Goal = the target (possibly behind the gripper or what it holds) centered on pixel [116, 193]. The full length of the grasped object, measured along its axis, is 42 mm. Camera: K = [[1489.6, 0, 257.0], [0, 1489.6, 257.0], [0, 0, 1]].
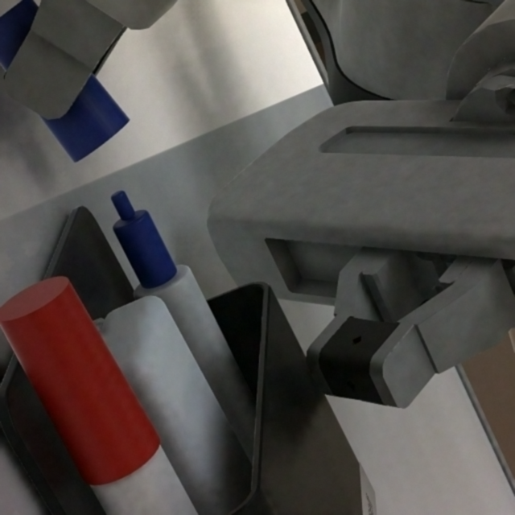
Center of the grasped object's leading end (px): (101, 140)
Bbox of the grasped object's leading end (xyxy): [74, 119, 129, 162]
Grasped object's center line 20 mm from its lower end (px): (55, 81)
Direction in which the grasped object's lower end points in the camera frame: [0.59, 0.77, 0.21]
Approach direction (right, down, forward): [0.42, 0.84, 0.33]
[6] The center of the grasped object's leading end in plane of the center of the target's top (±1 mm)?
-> No
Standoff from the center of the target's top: 15.4 mm
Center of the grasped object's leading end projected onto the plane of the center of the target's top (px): (127, 190)
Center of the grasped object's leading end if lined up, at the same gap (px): (90, 143)
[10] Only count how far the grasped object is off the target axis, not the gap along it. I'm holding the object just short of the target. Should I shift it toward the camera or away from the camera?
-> I should shift it away from the camera.
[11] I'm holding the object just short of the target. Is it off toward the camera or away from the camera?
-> It's off toward the camera.
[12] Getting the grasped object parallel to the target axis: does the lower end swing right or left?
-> Left
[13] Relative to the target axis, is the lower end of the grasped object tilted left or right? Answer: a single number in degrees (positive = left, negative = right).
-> -10
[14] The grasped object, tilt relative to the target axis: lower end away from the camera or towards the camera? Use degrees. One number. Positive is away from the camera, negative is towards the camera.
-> -7
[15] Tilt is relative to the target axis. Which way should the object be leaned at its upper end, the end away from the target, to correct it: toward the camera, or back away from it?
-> Toward the camera
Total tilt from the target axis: 13°
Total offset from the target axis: 4.3 mm
